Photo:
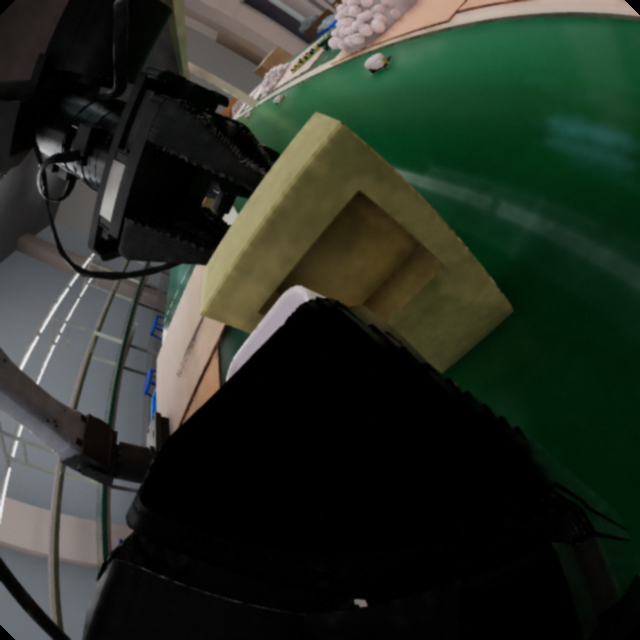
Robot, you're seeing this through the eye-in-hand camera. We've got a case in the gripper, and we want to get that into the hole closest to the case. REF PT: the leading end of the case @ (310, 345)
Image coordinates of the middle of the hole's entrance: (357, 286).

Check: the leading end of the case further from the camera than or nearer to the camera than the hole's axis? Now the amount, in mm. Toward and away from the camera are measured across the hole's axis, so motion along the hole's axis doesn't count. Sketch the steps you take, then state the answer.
Leading end at (310, 345), hole at (357, 286)
Gap along the axis ≈ 3.9 mm
Pushed straight in, it lands at (307, 337)
Its miss has a component of 28.5 px further from the camera
Scale that way ≈ 2.14 px/mm
Offset = 28.5 / 2.14 = 13.3 mm
Final answer: Further, 13.3 mm
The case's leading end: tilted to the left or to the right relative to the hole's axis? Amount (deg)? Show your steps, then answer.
Leading end at (310, 345)
10 mm back along its center line: (317, 369)
If it were straight, that would be at (317, 369)
The difference has a component of 0.2 px to the right
At about 3.17 px/mm, that's 0.2 / 3.17 = 0.1 mm
Its rear end leans asin(0.1 / 10) = 1° that way, so its leading end points to the left
Final answer: Left, 1°
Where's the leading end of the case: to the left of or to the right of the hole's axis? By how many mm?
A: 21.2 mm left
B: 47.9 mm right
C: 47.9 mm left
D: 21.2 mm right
A
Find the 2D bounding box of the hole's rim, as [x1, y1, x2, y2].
[257, 189, 445, 351]
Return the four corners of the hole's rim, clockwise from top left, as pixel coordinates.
(358, 189), (445, 265), (355, 351), (257, 312)
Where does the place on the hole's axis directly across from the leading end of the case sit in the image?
(362, 294)
